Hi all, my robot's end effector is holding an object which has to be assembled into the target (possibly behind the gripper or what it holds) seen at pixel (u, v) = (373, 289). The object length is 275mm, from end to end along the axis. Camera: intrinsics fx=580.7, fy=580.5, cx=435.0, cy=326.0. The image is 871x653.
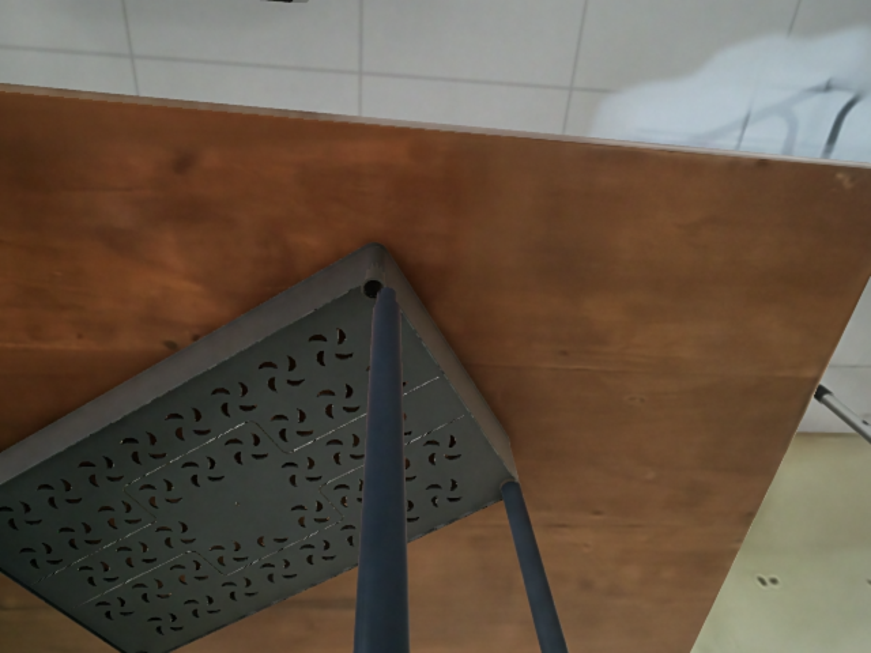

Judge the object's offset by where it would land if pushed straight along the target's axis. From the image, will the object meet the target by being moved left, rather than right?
Yes
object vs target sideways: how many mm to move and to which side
8 mm, left
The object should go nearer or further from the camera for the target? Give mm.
Further, 4 mm.
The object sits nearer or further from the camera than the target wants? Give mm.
Nearer, 4 mm.
